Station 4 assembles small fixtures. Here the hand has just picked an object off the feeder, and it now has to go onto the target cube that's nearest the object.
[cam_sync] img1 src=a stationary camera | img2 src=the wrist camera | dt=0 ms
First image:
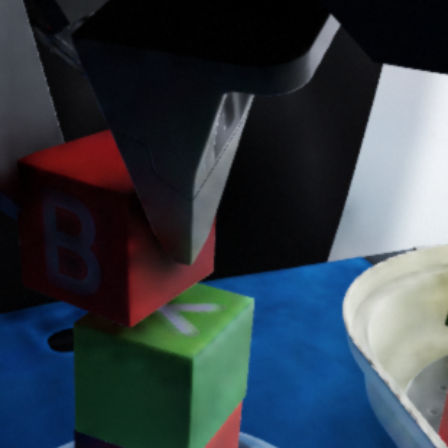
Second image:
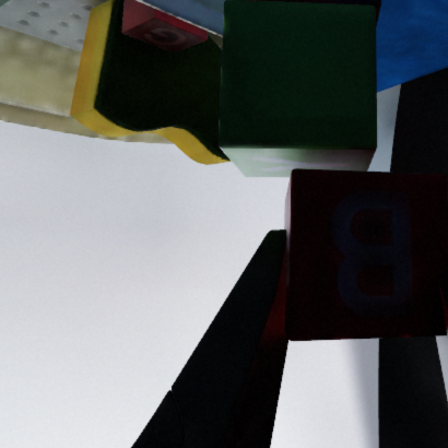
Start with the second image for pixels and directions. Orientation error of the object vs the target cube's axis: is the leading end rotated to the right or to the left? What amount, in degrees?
0°
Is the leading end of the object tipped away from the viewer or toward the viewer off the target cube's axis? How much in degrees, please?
away, 2°
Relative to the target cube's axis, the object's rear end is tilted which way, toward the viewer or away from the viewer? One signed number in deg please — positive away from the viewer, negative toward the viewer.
-2
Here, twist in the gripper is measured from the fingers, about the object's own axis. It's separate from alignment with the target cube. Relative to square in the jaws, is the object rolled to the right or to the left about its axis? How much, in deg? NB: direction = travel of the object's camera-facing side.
right, 12°
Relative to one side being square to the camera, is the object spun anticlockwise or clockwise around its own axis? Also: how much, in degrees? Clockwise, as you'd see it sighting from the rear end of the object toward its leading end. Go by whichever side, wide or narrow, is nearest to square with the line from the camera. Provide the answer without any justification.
clockwise, 10°
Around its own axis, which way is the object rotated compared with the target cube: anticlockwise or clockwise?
clockwise
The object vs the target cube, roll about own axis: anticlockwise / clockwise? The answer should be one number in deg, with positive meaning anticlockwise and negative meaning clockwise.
-7
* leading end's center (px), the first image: [122, 279]
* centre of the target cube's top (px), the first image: [169, 309]
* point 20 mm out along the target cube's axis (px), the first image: [173, 229]
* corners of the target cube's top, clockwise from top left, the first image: [71, 322], [149, 268], [256, 297], [194, 359]
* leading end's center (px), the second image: [358, 186]
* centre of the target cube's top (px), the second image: [302, 165]
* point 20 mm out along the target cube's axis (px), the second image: [300, 260]
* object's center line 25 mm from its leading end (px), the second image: [358, 308]
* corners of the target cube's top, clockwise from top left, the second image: [215, 147], [377, 149], [366, 178], [243, 177]
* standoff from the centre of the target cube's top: 4.7 mm
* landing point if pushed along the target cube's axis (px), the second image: [358, 165]
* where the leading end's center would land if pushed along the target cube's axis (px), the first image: [122, 297]
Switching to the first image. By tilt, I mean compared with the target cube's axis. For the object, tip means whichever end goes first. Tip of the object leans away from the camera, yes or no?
Yes
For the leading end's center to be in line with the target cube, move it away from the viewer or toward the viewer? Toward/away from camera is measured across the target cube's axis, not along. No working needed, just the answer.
toward
